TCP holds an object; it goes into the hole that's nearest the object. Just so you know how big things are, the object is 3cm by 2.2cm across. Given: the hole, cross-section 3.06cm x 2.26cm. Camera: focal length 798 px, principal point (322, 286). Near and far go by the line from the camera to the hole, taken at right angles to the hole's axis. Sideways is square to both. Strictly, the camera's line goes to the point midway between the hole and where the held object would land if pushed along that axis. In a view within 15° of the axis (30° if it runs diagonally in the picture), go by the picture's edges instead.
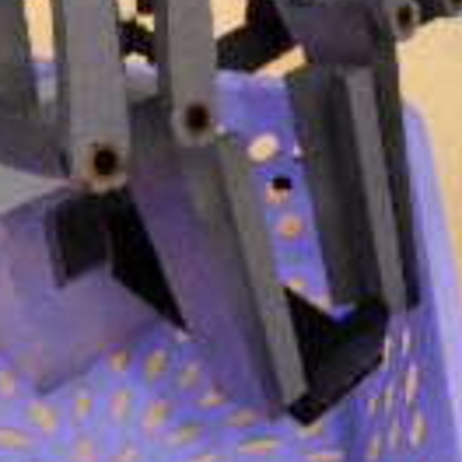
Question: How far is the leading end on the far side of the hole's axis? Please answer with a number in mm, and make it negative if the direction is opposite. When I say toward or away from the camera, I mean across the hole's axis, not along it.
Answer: 11.8

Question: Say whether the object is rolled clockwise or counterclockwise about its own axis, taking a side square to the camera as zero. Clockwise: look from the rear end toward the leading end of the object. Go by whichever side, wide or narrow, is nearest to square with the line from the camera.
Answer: clockwise

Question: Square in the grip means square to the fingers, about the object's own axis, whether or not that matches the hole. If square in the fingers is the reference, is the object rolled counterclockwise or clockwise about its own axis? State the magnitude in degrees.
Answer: 1 degree counterclockwise

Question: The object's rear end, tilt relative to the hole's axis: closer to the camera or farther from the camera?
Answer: closer

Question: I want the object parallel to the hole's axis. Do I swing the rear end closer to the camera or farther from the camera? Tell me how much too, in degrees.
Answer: 4 degrees farther

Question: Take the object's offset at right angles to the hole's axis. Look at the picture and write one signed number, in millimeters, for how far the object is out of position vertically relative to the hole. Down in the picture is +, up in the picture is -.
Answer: -6.2 mm

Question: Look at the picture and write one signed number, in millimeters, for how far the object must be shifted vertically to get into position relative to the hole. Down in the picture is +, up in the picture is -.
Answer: +6.2 mm

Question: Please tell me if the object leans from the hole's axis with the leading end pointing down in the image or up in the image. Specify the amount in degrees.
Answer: 2 degrees down

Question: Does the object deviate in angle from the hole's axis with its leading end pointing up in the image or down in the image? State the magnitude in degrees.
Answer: 2 degrees down
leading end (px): (148, 225)
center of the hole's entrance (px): (109, 222)
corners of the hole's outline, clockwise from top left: (54, 215), (152, 166), (156, 229), (65, 279)
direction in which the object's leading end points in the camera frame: [-0.73, -0.48, 0.48]
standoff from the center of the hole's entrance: 1.4 mm
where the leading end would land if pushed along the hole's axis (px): (145, 222)
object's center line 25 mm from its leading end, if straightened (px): (208, 272)
